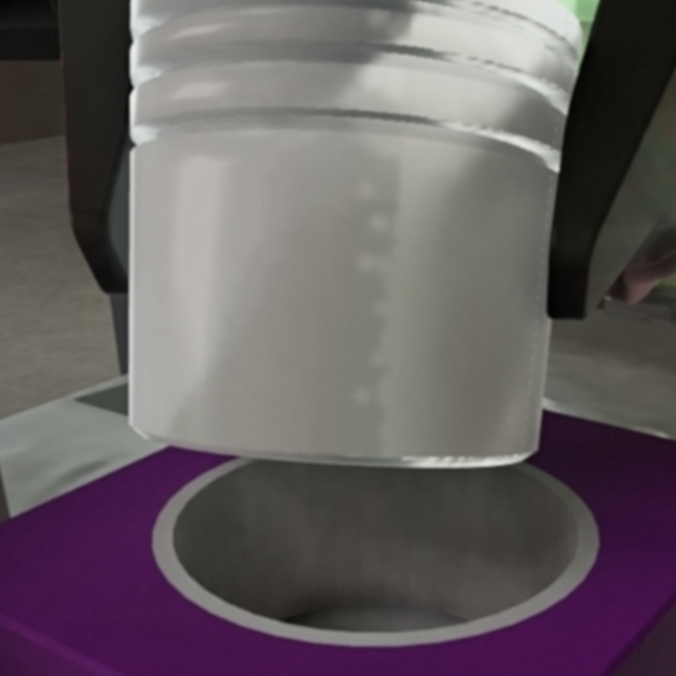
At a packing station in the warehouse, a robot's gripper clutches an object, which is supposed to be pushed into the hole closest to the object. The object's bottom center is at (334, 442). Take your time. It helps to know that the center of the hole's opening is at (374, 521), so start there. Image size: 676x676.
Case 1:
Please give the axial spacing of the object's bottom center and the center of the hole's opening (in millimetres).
9.0 mm

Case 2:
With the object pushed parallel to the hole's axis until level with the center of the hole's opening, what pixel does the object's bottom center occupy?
(335, 514)

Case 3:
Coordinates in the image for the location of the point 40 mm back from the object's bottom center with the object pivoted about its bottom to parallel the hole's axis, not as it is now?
(324, 29)

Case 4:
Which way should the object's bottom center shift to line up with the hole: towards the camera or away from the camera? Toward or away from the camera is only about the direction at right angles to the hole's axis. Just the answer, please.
towards

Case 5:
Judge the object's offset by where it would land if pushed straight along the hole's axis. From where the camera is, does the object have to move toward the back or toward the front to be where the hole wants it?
front

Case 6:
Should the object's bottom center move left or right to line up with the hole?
right

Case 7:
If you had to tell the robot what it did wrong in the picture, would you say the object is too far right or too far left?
I'd say it's too far left.

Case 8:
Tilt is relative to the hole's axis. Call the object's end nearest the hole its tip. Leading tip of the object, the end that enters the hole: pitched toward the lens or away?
Toward the lens

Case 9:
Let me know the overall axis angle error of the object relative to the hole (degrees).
18°
